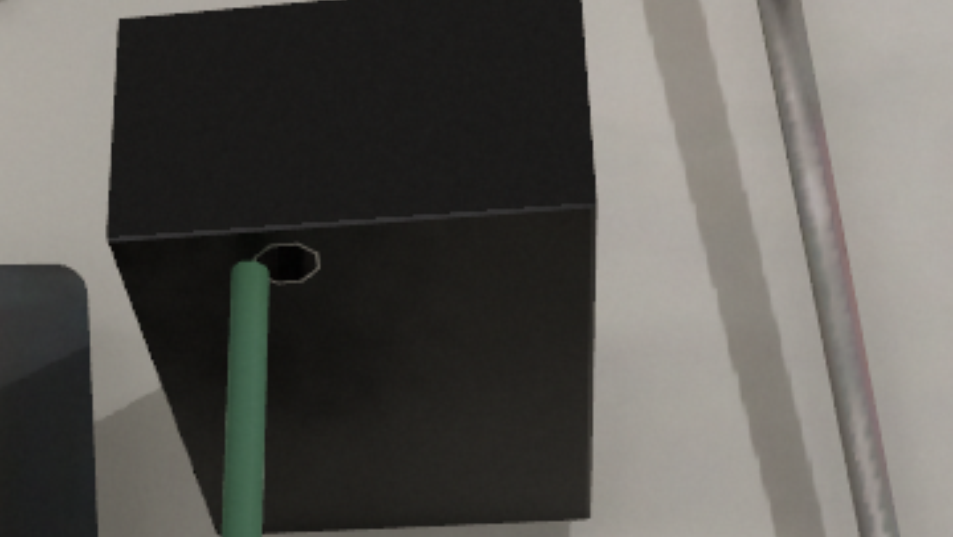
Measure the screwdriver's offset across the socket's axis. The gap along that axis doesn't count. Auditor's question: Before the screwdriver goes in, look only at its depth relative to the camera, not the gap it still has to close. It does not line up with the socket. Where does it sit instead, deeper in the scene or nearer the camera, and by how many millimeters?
Nearer the camera, 1.9 mm
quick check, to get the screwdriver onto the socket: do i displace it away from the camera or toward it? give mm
away from the camera, 1.9 mm
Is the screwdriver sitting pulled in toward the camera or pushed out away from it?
Pulled in toward the camera, 1.9 mm.
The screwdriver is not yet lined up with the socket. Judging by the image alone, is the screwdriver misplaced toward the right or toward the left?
Toward the left
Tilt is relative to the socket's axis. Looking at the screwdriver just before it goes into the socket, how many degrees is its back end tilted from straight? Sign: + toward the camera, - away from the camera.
+3°
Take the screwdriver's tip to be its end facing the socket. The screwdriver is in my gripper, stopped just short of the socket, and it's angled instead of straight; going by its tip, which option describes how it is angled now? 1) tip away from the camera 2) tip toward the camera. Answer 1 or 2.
1
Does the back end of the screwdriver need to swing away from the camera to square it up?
Yes
